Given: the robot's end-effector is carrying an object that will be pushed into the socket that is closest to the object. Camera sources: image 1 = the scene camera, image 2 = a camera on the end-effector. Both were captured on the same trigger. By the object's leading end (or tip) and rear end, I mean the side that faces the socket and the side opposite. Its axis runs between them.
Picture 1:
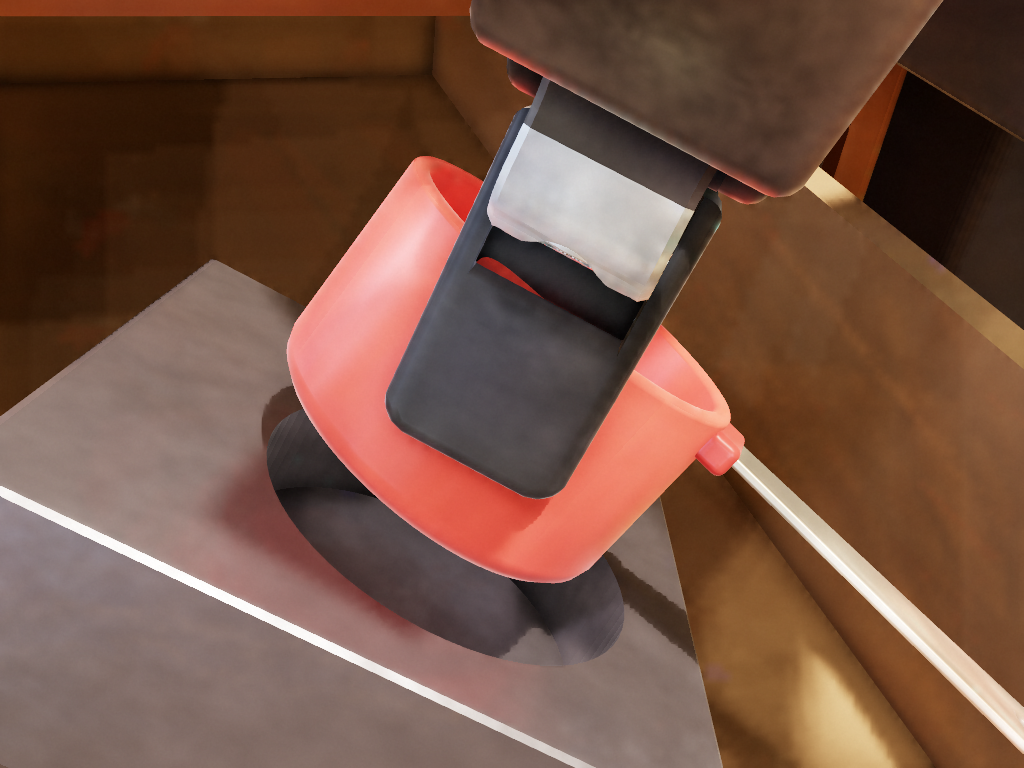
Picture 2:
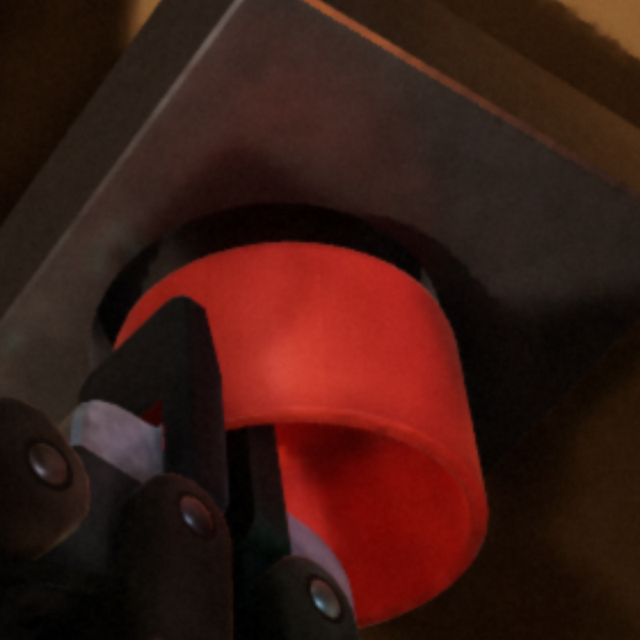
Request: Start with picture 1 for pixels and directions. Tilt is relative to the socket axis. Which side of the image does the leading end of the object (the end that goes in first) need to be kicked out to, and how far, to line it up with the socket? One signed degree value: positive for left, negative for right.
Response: -9°
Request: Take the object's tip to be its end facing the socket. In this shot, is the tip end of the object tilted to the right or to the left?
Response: It's tilted to the left.
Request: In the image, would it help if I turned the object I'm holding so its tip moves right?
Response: Yes
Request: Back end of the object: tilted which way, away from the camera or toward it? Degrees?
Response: Away from the camera, 3°
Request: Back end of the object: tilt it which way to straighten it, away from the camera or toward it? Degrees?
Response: Toward the camera, 3°
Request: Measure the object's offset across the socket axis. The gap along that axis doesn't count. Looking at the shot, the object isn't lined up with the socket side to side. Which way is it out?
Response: Left
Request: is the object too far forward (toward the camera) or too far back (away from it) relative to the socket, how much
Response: too far forward, 3.9 mm
